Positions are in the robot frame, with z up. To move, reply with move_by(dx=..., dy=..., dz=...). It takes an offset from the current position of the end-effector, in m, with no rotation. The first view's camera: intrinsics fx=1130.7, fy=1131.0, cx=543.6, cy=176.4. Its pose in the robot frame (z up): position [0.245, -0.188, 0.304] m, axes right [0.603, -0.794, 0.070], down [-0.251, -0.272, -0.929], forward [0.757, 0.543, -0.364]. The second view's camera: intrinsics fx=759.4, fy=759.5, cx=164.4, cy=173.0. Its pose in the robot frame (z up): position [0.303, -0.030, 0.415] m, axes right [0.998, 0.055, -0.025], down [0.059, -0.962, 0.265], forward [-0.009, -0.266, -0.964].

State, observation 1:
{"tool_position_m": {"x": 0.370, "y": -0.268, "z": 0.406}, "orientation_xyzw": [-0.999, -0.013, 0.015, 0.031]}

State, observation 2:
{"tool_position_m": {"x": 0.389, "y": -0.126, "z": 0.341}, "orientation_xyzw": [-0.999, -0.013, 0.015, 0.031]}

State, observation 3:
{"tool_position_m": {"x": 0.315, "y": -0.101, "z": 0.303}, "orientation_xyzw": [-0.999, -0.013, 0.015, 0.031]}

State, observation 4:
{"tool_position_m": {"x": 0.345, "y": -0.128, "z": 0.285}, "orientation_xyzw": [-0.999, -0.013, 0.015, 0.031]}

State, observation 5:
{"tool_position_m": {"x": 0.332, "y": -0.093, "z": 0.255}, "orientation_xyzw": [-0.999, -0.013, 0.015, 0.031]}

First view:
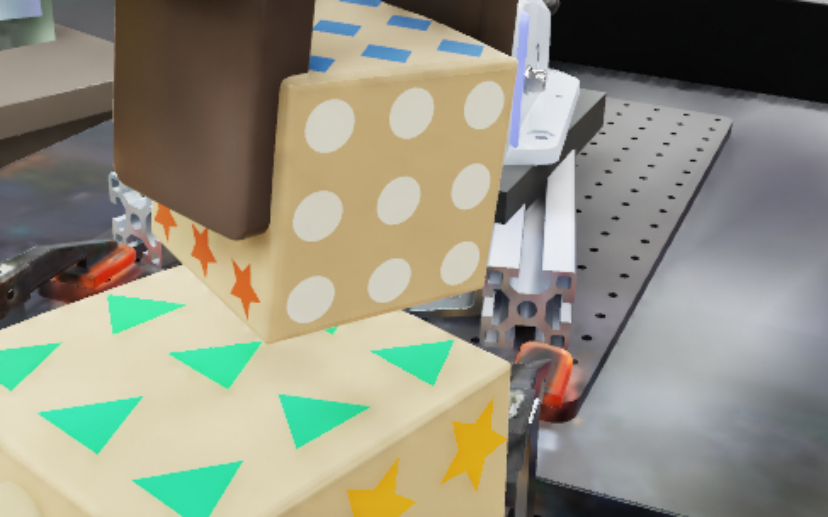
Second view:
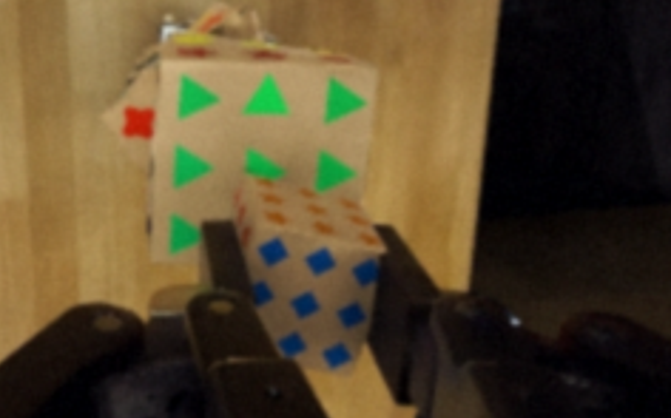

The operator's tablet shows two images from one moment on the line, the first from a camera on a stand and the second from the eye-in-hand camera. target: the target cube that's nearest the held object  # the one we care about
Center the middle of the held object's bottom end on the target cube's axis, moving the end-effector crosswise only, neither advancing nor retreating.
move_by(dx=-0.005, dy=0.013, dz=0.000)
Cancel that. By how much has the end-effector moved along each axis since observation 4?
{"x": -0.013, "y": 0.035, "z": -0.030}
